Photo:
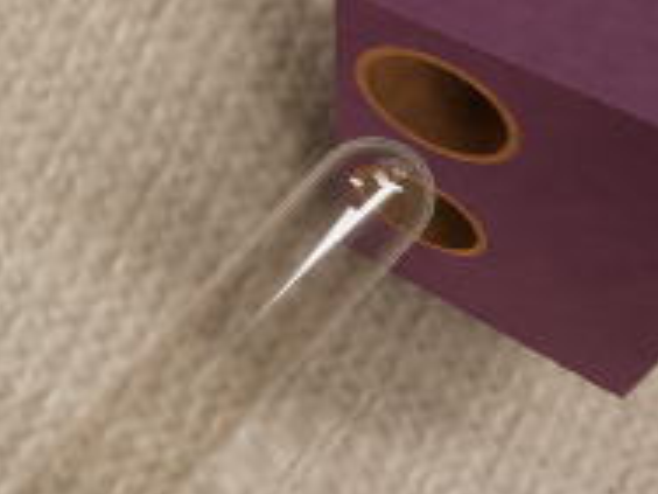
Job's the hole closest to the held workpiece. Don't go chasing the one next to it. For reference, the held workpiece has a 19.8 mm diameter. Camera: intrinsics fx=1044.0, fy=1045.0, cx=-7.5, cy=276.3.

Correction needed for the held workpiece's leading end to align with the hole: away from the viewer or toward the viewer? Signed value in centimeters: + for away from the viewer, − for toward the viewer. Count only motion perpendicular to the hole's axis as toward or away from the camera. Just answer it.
-0.63

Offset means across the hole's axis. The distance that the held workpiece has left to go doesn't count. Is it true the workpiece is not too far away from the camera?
No

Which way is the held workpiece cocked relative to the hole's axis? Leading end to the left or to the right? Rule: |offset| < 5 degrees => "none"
right

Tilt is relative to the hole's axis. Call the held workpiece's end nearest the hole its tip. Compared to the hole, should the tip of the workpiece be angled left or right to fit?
Left.

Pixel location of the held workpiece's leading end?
(409,155)

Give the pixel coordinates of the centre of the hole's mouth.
(433,106)

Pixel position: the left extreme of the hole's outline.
(366,66)

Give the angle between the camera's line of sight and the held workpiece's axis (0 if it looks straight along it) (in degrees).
65.6

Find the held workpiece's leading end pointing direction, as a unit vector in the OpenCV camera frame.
[0.70, -0.71, 0.09]

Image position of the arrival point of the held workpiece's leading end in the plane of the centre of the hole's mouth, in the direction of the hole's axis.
(431,125)
